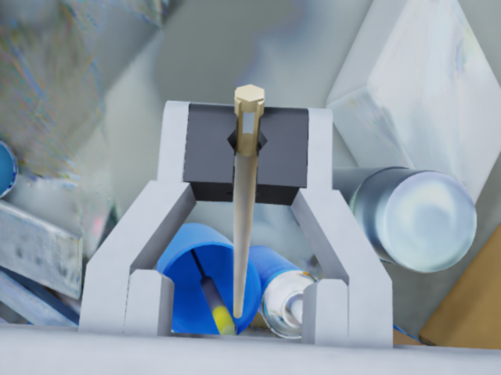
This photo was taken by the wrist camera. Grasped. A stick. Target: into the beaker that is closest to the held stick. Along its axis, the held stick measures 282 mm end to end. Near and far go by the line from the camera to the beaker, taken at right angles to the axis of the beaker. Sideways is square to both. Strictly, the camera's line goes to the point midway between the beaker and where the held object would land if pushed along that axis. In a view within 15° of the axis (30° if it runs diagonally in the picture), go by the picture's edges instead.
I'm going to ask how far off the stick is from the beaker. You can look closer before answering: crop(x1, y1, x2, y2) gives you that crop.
crop(90, 115, 350, 375)
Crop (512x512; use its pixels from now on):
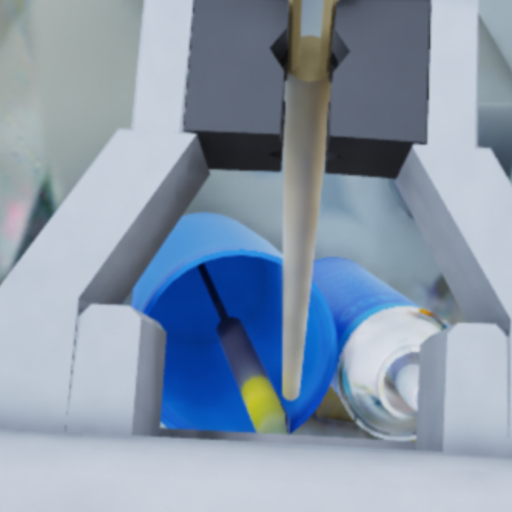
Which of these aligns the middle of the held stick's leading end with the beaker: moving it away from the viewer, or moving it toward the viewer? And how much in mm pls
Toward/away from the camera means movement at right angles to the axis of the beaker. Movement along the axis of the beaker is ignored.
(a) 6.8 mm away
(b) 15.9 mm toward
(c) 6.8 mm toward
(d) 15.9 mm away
b
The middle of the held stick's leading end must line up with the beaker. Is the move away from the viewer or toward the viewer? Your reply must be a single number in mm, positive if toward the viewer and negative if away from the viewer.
15.9
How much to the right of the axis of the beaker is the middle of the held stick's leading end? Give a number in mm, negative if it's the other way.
9.3
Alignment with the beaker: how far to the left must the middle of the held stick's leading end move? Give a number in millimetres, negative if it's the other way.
9.3
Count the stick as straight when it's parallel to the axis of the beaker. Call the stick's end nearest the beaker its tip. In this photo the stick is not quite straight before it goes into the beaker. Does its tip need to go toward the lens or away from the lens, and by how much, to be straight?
Toward the lens, 25°
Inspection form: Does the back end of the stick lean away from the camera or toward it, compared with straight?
The back end leans 25° toward the camera.
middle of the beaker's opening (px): (237, 350)
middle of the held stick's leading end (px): (290, 391)
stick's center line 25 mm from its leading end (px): (291, 380)
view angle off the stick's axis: 8 degrees
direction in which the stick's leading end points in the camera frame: [-0.03, 0.37, 0.93]
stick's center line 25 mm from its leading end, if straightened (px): (303, 412)
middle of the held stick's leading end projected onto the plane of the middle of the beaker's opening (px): (280, 374)
